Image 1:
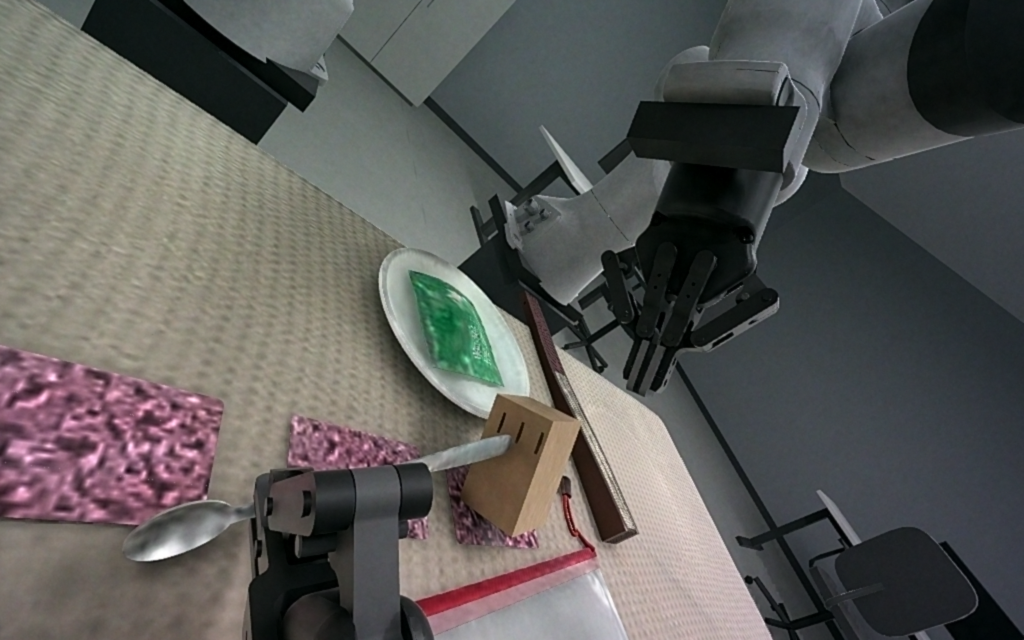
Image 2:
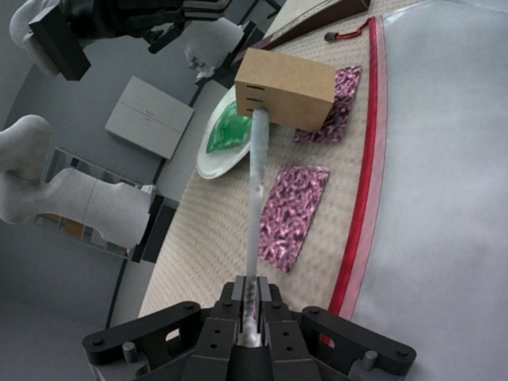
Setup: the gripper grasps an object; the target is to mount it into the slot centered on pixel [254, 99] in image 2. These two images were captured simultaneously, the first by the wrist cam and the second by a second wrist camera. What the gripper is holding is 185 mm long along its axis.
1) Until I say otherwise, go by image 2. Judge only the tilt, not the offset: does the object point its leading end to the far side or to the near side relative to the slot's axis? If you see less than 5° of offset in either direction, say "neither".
neither
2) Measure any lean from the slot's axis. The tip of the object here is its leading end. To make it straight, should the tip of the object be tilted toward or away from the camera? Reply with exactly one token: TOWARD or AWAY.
AWAY
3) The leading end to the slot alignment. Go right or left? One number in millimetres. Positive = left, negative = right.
6.5
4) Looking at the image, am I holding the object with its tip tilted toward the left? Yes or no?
Yes
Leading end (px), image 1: (512, 442)
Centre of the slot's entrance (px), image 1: (520, 432)
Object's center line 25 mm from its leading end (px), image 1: (484, 449)
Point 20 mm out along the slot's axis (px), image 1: (502, 433)
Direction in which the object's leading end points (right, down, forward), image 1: [0.64, 0.05, 0.77]
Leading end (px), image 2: (261, 105)
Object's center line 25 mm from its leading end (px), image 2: (259, 133)
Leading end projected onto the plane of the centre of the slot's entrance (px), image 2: (262, 101)
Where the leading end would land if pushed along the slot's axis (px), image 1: (515, 442)
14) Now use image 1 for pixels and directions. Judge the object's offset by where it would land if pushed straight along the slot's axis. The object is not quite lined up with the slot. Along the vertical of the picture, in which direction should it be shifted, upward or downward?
Upward
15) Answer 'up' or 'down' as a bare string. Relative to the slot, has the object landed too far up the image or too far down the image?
down
